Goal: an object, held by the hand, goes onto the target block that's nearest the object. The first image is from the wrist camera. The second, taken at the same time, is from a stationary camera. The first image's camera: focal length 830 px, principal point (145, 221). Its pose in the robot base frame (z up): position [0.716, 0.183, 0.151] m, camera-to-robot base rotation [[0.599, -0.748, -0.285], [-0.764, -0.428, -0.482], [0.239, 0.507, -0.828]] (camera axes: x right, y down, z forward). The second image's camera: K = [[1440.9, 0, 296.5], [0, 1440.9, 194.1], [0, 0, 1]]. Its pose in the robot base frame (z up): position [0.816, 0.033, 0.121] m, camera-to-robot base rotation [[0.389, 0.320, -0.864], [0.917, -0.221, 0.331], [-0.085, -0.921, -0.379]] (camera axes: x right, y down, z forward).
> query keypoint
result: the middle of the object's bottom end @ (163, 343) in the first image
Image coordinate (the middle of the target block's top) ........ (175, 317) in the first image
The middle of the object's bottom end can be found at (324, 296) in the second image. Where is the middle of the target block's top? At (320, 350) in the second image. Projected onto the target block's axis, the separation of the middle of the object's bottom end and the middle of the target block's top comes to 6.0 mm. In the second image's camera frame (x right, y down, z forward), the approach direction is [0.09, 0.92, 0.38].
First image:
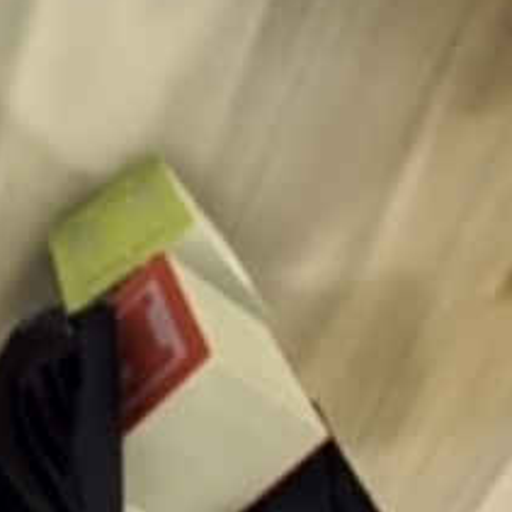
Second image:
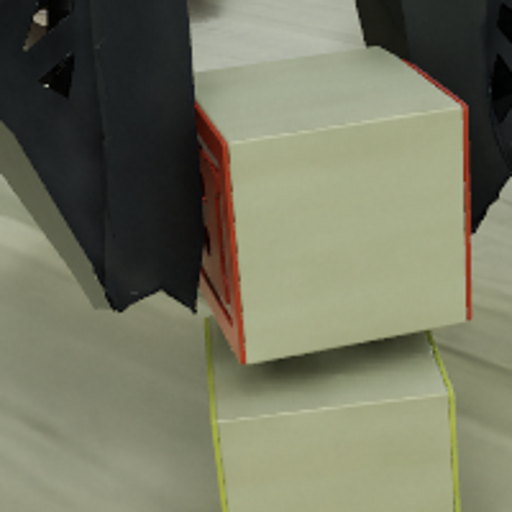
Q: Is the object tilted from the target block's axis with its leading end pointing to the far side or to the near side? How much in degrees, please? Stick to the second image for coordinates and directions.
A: 0 degrees
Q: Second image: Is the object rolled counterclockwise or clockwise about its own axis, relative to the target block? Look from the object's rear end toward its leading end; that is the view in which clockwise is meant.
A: counterclockwise
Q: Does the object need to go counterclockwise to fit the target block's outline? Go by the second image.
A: No
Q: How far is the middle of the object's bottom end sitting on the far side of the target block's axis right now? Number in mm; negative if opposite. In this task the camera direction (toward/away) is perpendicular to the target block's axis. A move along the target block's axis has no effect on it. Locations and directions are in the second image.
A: 3.8
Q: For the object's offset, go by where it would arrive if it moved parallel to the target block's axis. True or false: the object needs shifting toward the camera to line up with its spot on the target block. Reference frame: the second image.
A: True
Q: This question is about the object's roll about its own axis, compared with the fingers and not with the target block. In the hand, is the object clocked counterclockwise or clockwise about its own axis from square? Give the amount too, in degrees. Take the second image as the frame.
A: clockwise, 8 degrees
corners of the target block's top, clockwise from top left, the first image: (68, 314), (196, 222), (273, 319), (156, 400)
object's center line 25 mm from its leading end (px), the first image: (201, 439)
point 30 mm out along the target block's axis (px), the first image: (224, 428)
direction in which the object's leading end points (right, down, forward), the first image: [-0.22, -0.49, 0.84]
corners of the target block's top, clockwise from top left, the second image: (202, 314), (415, 289), (455, 392), (209, 422)
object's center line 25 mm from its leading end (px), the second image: (314, 118)
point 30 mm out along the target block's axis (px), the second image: (301, 137)
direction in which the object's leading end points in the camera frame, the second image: [0.06, 0.93, 0.37]
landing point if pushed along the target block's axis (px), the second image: (328, 336)
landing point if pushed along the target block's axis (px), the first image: (155, 323)
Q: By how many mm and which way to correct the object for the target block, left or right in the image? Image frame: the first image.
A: 3.9 mm right
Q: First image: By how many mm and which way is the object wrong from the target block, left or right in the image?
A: 3.9 mm left
